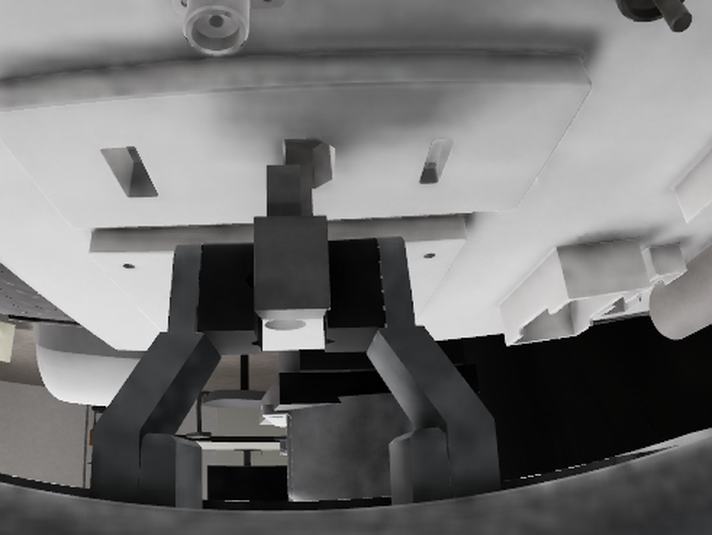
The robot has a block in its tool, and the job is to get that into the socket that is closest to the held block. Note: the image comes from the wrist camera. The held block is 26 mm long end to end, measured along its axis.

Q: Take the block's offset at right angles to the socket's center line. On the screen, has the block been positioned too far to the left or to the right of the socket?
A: It has been positioned too far to the left.

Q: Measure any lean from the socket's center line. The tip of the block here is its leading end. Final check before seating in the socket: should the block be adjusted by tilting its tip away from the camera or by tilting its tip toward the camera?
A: It should be adjusted by tilting its tip 12° away from the camera.

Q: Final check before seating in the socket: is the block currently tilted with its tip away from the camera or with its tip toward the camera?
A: It is tilted with its tip 12° toward the camera.

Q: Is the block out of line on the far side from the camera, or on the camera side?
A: On the camera side, 3 mm.

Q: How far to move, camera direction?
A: 3 mm away from the camera.

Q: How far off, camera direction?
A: 3 mm too close to the camera.
